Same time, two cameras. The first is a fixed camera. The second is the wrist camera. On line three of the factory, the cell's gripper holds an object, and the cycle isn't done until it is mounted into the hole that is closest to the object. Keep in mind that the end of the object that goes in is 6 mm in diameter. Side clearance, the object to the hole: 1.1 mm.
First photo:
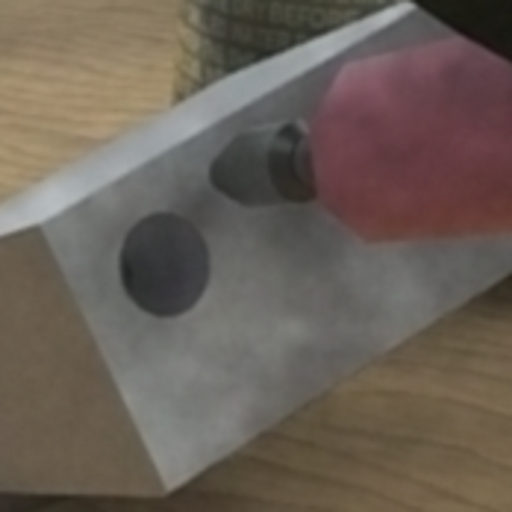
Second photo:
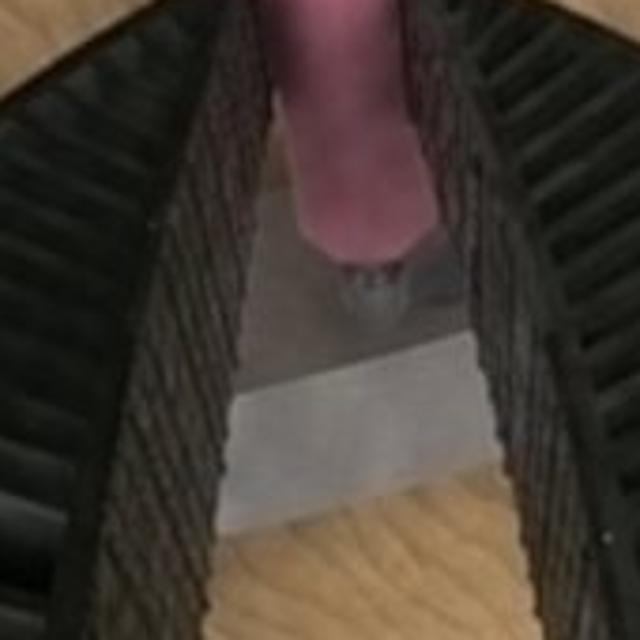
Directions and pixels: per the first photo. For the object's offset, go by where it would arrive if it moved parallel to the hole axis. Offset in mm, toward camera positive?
-6 mm
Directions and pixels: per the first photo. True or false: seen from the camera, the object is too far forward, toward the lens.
False
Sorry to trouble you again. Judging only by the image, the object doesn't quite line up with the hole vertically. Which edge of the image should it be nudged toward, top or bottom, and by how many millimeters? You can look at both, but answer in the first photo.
Bottom, 6 mm
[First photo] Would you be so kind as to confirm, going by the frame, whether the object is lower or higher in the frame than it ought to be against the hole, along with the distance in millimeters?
Higher, 6 mm
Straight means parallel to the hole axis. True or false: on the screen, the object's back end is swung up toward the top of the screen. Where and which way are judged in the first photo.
False
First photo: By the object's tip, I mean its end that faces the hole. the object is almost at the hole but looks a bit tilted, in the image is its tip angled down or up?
its tip is angled up.
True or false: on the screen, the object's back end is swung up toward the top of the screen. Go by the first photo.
False
